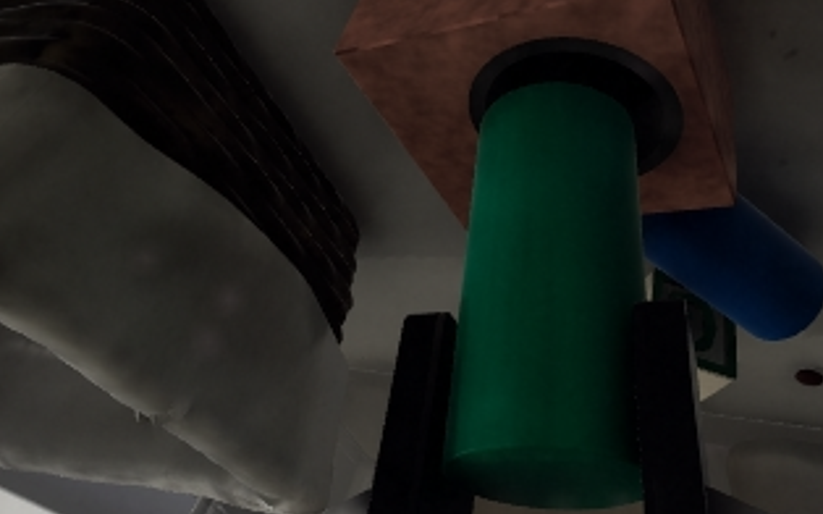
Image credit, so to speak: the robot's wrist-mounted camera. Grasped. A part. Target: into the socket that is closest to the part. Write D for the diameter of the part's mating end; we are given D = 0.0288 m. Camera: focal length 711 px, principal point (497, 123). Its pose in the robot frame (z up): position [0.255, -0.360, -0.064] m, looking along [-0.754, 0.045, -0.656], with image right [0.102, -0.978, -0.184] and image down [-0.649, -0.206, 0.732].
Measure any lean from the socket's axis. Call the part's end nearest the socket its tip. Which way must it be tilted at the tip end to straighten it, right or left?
right
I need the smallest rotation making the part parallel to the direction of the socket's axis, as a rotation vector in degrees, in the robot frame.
[-7, 0, 0]
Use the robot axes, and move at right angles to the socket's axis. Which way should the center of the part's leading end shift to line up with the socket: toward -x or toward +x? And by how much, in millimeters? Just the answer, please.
+x, 0.4 mm
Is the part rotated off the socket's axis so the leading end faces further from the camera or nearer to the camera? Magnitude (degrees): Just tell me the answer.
0 degrees
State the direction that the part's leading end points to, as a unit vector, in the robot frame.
[0.00, 0.11, -0.99]
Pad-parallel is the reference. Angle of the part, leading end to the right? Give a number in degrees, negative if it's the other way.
0
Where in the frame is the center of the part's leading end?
(556, 134)
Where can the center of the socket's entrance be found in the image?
(573, 119)
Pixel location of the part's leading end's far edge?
(549, 180)
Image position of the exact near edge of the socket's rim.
(584, 52)
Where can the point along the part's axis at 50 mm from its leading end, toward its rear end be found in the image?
(550, 404)
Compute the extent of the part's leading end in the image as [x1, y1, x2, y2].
[480, 80, 634, 180]
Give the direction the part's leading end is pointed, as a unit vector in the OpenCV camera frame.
[0.07, -0.75, 0.66]
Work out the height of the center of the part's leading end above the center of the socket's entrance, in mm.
4.3 mm
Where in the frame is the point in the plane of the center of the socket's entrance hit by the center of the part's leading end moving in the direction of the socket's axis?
(559, 118)
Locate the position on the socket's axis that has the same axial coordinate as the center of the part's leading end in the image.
(570, 136)
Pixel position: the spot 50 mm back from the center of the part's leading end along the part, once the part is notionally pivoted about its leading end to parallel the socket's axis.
(510, 398)
